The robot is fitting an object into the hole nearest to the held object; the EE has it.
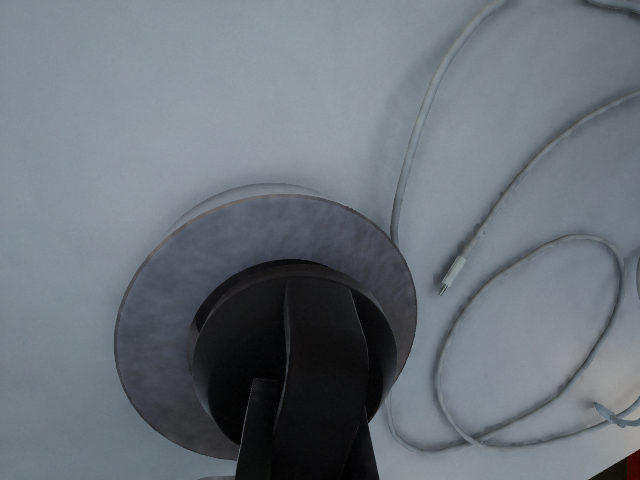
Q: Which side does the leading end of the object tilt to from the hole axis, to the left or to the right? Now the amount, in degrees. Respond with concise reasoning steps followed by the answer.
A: Leading end at (297, 349)
50 mm back along its center line: (301, 467)
If it were straight, that would be at (331, 462)
The difference has a component of 31.0 px to the left
At about 3.89 px/mm, that's 31.0 / 3.89 = 8.0 mm
Its back end leans asin(8.0 / 50) = 9° that way, so its leading end points to the right
So: Right, 9 degrees
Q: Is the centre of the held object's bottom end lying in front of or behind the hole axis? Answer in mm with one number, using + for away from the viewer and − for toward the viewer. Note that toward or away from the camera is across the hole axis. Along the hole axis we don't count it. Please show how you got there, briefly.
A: Leading end at (297, 349), hole at (283, 343)
Gap along the axis ≈ 7.2 mm
Pushed straight in, it lands at (293, 339)
Its miss has a component of 0.2 px toward the viewer
Scale that way ≈ 1.97 px/mm
Offset = 0.2 / 1.97 = 0.1 mm
So: -0.1
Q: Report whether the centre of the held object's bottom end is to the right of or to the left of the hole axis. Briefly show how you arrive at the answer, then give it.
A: Leading end at (297, 349), hole at (283, 343)
Gap along the axis ≈ 7.2 mm
Pushed straight in, it lands at (293, 339)
Its miss has a component of 11.0 px to the right
Scale that way ≈ 2.36 px/mm
Offset = 11.0 / 2.36 = 4.7 mm
So: Right
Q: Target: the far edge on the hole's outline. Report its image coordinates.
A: (303, 411)
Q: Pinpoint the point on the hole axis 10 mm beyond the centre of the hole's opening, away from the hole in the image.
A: (287, 357)
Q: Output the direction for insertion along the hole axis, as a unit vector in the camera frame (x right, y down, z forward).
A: [-0.25, -0.28, 0.93]
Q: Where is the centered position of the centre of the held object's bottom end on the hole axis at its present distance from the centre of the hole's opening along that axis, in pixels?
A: (286, 353)
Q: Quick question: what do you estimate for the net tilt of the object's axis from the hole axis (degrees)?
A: 9 degrees
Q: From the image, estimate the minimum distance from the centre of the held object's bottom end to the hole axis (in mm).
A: 4.7 mm
